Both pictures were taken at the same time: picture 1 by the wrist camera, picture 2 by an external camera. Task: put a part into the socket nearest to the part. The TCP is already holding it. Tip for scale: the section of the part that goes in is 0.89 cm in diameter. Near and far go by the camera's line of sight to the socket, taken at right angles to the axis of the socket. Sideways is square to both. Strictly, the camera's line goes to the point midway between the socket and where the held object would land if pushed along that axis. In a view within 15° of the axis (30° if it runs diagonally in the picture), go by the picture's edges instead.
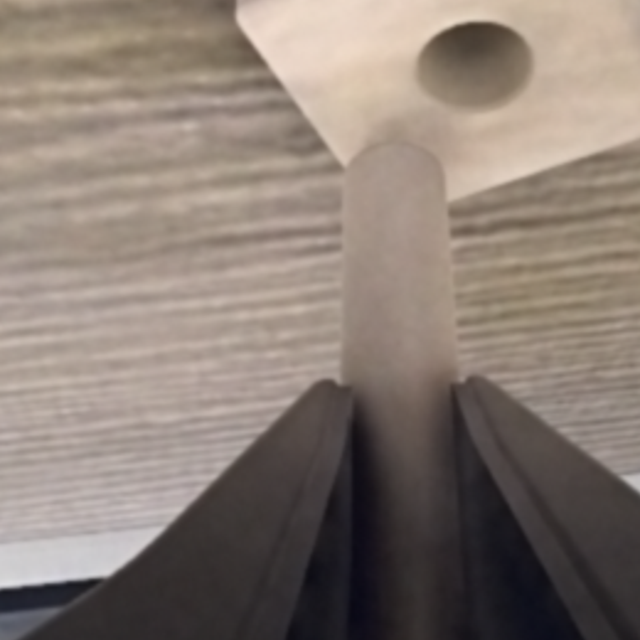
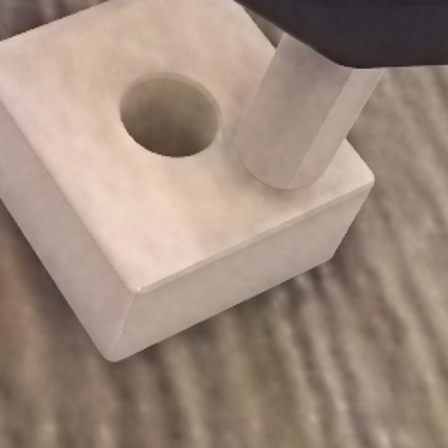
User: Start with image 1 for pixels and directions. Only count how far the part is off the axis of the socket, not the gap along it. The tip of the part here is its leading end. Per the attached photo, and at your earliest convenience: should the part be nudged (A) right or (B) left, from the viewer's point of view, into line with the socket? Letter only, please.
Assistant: A
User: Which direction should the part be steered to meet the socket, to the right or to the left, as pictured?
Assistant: It should be steered to the right.
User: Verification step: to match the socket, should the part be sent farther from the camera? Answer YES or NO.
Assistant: NO
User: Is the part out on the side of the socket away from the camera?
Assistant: Yes
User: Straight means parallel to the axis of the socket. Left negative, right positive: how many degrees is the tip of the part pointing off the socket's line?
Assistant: 2°
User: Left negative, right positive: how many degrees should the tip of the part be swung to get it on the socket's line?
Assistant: -2°
